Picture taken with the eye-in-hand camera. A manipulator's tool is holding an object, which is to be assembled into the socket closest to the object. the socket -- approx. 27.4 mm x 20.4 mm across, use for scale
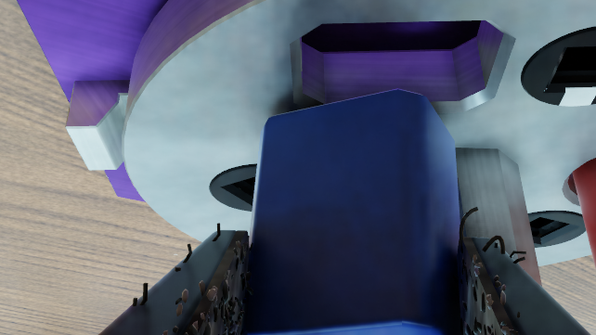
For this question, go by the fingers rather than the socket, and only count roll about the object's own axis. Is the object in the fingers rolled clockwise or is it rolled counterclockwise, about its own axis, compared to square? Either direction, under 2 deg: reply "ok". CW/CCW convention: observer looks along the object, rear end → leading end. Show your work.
Across its leading end, its midline runs from (281, 145) to (440, 114)
Square in the fingers, that would run from (271, 128) to (444, 132)
So it's rolled about 24° counterclockwise
So: counterclockwise
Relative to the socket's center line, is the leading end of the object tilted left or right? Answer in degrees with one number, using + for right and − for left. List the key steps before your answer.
Leading end at (357, 130)
20 mm back along its center line: (355, 259)
If it were straight, that would be at (365, 259)
The difference has a component of 10.4 px left
At about 7.42 px/mm, that's 10.4 / 7.42 = 1.4 mm
Its rear end leans asin(1.4 / 20) = 4° that way, so its leading end points right
So: 4
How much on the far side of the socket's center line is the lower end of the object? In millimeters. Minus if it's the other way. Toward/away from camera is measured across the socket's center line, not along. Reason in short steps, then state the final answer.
Leading end at (357, 130), socket at (398, 72)
Gap along the axis ≈ 2.5 mm
Pushed straight in, it lands at (357, 115)
Its miss has a component of 40.1 px farther from the camera
Scale that way ≈ 3.64 px/mm
Offset = 40.1 / 3.64 = 11.0 mm
So: 11.0
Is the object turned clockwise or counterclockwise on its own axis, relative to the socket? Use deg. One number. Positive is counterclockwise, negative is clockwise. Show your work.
Across its leading end, its midline runs from (281, 145) to (440, 114)
Matched to the socket, that would run from (271, 127) to (444, 133)
So it's rolled about 25° counterclockwise
So: 25
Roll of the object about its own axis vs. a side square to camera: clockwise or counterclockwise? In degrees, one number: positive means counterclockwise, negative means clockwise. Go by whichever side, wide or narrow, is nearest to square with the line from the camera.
24
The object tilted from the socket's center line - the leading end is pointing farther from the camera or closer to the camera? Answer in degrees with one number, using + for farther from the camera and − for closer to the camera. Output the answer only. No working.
1
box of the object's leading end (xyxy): [251, 79, 460, 171]
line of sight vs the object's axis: 60 deg
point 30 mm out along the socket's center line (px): (420, 286)
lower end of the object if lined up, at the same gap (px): (400, 87)
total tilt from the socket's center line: 4 deg
